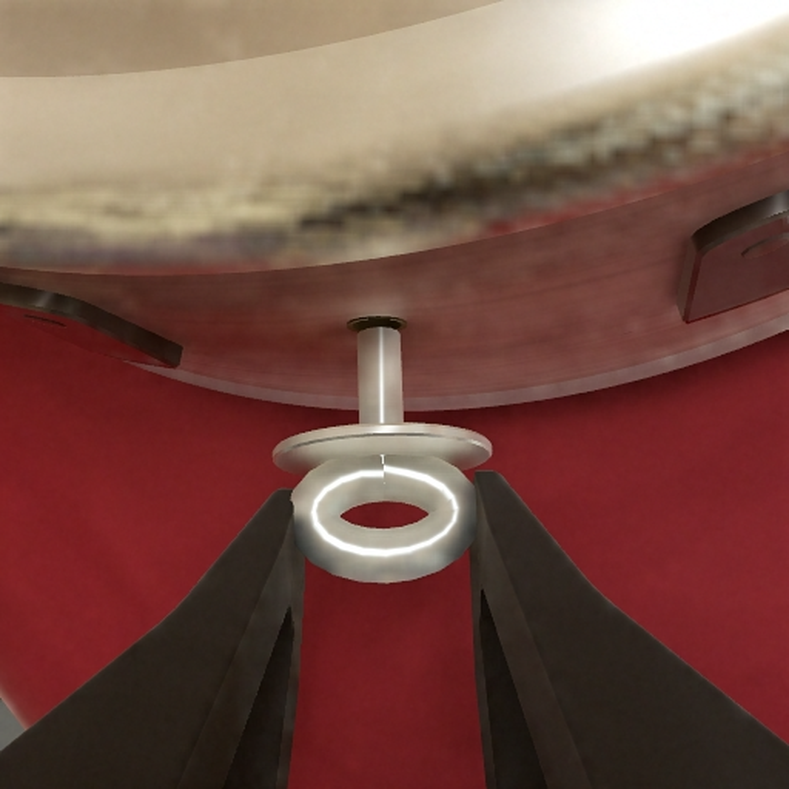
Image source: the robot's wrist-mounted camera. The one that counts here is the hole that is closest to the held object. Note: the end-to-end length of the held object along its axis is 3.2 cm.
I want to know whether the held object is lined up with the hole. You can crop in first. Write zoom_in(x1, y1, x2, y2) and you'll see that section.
zoom_in(200, 310, 540, 650)
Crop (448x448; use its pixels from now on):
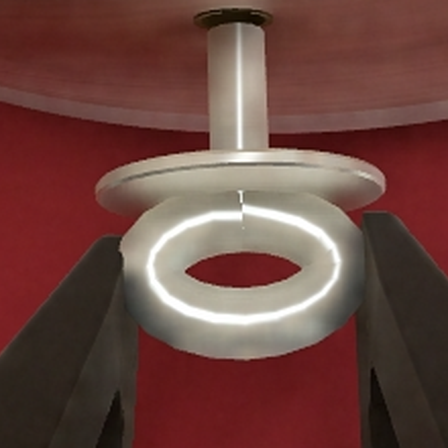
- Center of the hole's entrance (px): (233, 22)
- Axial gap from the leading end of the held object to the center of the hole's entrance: 1.1 mm
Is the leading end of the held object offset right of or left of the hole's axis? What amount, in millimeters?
0.2 mm right
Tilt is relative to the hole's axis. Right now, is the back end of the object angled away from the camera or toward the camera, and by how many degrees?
Toward the camera, 6 degrees
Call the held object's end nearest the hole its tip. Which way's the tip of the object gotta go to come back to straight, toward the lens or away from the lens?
Toward
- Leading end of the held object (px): (235, 32)
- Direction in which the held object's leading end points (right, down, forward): [-0.04, -0.96, 0.28]
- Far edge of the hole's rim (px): (233, 29)
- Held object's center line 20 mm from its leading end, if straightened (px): (239, 236)
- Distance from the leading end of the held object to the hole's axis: 0.2 mm
